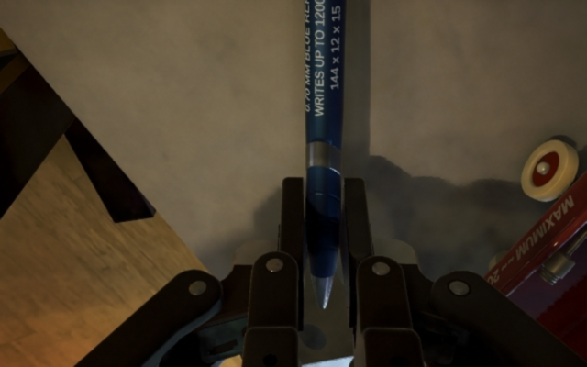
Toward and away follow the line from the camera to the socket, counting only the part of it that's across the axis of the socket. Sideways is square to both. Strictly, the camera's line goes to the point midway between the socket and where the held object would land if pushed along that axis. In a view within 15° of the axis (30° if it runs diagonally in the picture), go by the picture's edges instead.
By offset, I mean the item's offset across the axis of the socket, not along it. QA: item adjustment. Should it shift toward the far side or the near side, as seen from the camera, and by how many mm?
Near side, 6.1 mm

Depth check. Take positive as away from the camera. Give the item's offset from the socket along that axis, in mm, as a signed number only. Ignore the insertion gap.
+6.1

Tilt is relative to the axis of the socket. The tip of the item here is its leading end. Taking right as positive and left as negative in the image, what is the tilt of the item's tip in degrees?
26°

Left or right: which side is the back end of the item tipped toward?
Left

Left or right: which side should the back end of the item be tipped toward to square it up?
Right

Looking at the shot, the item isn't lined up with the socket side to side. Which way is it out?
Left
